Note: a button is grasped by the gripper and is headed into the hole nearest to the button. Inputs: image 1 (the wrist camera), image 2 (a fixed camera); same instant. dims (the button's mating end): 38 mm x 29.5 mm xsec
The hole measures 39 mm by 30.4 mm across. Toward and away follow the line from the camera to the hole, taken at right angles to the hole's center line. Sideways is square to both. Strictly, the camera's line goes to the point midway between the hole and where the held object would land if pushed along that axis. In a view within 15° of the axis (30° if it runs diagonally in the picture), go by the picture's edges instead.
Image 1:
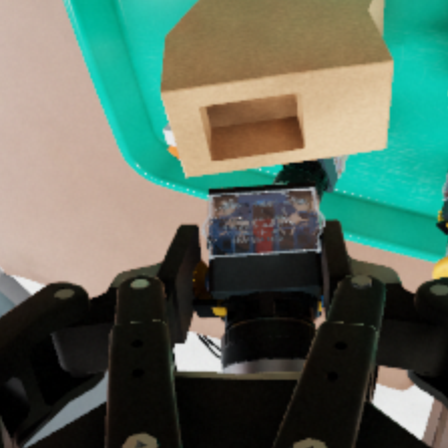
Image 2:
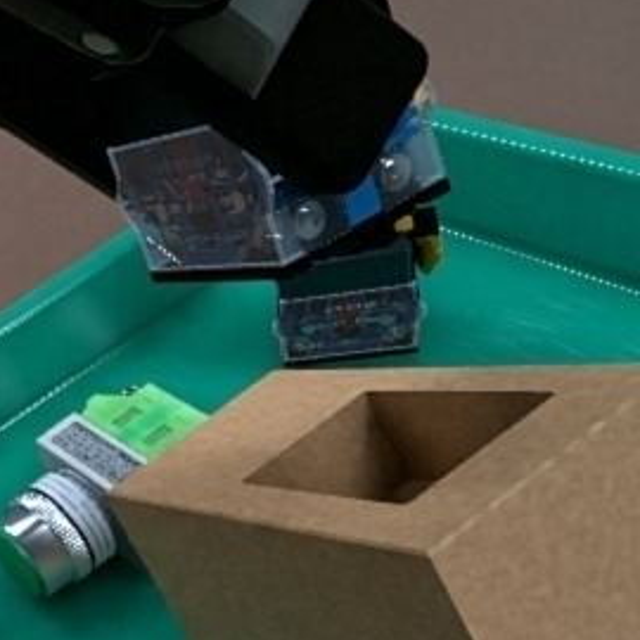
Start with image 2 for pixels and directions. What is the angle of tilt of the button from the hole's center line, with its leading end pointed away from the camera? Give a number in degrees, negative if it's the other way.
0
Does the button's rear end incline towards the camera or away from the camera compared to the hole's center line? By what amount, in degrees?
0 degrees
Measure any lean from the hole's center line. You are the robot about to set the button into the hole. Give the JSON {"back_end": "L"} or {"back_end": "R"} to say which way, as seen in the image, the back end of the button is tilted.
{"back_end": "R"}
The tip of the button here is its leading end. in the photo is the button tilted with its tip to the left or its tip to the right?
left
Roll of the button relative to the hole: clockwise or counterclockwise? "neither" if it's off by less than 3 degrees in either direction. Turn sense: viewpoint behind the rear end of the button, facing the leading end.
neither
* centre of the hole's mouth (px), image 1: (254, 128)
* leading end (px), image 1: (264, 207)
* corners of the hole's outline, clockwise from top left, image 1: (198, 106), (301, 92), (305, 148), (211, 161)
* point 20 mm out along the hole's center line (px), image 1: (259, 166)
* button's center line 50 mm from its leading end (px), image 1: (271, 349)
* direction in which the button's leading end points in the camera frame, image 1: [-0.06, -0.77, 0.64]
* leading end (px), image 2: (289, 241)
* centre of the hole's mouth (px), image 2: (383, 441)
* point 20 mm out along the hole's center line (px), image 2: (331, 341)
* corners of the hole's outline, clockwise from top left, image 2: (239, 482), (365, 390), (559, 391), (405, 506)
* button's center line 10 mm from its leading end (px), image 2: (270, 183)
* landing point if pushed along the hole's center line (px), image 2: (390, 436)
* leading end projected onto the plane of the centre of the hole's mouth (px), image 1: (254, 131)
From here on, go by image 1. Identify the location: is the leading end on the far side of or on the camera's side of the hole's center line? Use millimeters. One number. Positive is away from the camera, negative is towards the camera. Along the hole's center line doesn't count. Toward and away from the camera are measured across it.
1.5
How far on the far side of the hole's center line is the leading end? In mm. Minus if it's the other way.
1.5
